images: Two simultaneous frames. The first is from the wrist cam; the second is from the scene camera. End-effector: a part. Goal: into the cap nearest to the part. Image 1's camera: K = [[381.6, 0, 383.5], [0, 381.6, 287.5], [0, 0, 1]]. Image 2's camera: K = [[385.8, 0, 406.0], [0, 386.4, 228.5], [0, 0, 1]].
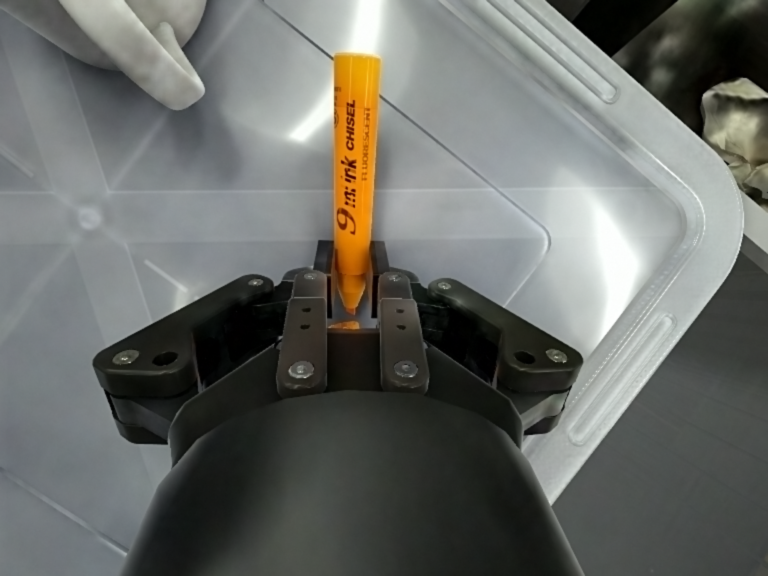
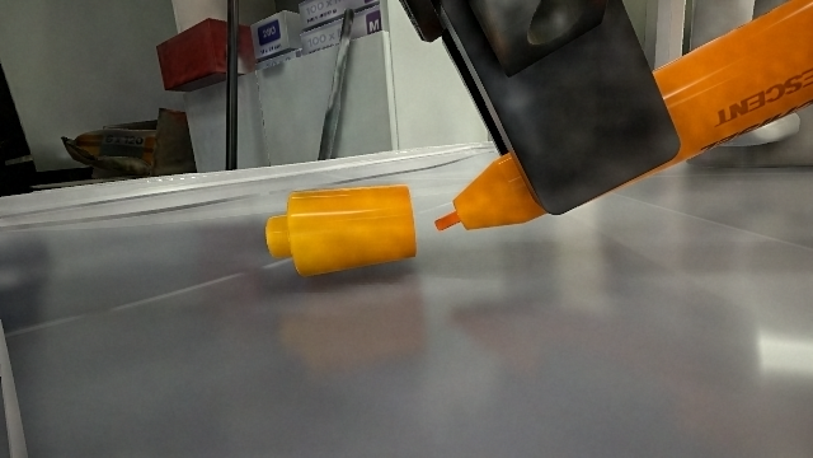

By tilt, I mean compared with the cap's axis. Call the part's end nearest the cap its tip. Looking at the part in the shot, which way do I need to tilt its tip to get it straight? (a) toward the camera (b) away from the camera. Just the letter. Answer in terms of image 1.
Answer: a

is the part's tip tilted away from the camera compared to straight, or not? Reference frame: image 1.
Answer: yes

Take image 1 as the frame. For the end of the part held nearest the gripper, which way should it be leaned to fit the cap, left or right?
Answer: left

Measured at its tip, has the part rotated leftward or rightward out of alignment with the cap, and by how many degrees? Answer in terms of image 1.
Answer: Leftward, 10°

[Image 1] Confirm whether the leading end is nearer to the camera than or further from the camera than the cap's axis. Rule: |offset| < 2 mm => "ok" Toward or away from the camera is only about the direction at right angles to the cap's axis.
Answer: ok

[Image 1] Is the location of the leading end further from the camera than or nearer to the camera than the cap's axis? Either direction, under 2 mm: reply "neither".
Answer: neither
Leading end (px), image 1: (351,314)
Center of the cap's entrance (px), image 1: (343,325)
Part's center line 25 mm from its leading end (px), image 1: (352,270)
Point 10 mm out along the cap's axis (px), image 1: (339,306)
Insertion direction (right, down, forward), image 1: [0.16, 0.98, 0.10]
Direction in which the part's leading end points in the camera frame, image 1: [-0.06, 0.89, 0.44]
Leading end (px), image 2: (437,225)
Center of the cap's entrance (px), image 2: (411,220)
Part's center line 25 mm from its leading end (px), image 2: (553,171)
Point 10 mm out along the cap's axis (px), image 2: (455,215)
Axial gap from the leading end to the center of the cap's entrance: 4.9 mm
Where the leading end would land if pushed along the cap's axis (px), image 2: (413,228)
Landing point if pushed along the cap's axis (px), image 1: (353,323)

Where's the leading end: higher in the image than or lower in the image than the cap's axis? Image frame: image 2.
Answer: Lower

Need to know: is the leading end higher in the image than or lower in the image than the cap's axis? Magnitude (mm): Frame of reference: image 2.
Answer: 1.8 mm lower

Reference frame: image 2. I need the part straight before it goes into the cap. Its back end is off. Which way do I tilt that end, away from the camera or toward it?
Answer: Away from the camera.

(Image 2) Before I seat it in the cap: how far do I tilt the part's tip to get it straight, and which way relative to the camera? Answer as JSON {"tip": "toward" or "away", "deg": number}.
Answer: {"tip": "toward", "deg": 16}
